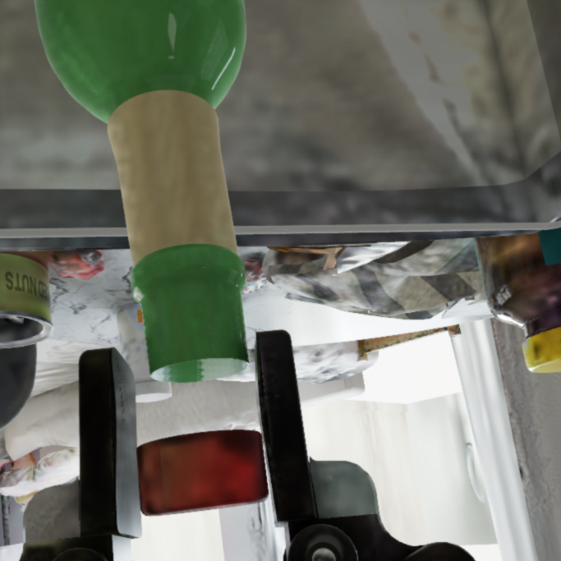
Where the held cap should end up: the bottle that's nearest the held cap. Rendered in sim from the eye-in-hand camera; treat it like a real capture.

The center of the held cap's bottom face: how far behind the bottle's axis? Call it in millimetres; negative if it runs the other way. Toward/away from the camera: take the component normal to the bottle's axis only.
-9
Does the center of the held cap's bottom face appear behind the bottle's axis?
No
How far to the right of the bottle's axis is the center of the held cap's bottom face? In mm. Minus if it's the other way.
-2
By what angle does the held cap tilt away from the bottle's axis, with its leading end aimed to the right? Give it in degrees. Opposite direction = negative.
0
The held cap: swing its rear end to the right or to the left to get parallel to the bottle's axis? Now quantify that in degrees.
0°
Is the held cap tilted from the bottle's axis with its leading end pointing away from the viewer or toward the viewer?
Away
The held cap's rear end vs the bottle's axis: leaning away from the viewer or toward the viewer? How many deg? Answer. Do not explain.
Toward, 2°
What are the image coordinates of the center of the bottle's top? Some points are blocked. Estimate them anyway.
(200, 371)
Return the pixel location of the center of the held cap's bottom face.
(199, 441)
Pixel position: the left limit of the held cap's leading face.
(136, 449)
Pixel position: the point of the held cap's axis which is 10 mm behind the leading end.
(205, 493)
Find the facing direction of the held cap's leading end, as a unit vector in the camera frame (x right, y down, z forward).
[-0.12, -0.97, 0.21]
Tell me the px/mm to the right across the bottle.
4.7
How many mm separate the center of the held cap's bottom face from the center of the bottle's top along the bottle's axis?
16 mm
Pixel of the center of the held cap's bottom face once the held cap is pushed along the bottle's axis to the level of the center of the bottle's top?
(190, 362)
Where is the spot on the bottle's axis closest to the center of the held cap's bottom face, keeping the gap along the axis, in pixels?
(208, 445)
